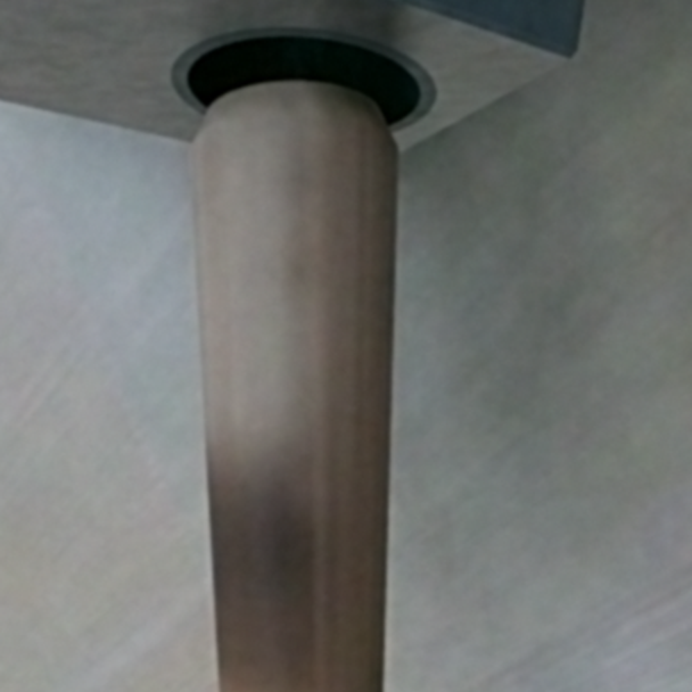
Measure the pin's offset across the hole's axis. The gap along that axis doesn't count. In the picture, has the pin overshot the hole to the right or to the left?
It has overshot to the left.

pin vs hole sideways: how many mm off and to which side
1.2 mm, left

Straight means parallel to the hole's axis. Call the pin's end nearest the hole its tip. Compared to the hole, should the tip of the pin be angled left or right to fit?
Right.

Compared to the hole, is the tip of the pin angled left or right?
Left.

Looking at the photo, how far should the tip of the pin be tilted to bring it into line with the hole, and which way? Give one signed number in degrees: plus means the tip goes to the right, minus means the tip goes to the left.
4°

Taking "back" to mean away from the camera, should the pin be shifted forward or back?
forward

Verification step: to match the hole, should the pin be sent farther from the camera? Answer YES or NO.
NO

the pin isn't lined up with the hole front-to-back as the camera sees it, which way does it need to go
forward, toward the camera
